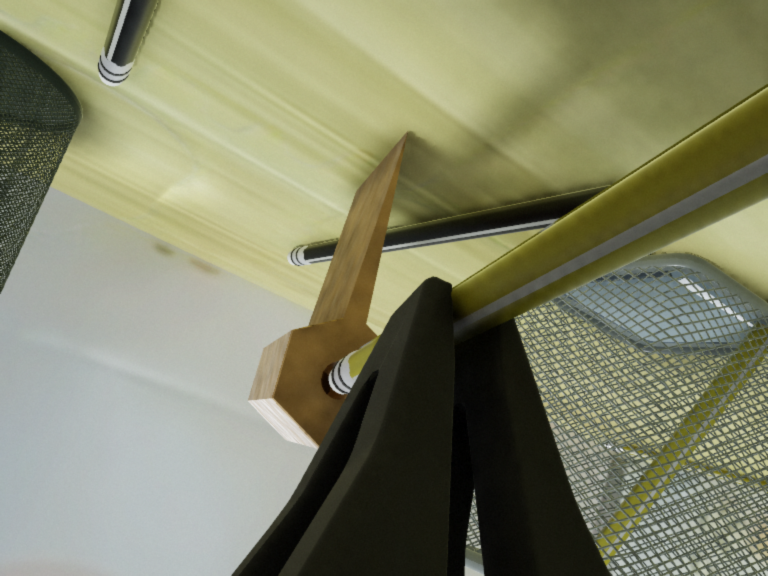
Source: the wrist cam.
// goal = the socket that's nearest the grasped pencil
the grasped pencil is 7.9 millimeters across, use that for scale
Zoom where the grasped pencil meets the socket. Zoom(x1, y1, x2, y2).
zoom(280, 330, 380, 430)
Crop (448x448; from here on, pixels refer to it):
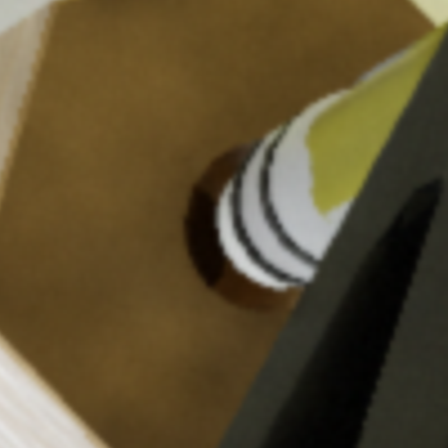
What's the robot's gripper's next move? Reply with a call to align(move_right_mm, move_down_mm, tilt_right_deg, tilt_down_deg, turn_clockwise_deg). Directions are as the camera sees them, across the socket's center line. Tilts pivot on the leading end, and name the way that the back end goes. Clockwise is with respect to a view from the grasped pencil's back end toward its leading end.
align(0.0, 0.1, -3, 7, 0)
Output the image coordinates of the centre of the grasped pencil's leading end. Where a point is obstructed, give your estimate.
(279, 223)
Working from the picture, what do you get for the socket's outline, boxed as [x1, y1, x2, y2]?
[184, 138, 353, 313]
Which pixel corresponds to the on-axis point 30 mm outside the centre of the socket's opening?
(432, 199)
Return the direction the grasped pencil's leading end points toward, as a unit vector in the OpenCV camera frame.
[-0.33, 0.27, 0.90]
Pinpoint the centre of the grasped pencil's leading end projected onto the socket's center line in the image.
(278, 224)
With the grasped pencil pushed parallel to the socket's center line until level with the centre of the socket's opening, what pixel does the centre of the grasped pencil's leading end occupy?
(269, 224)
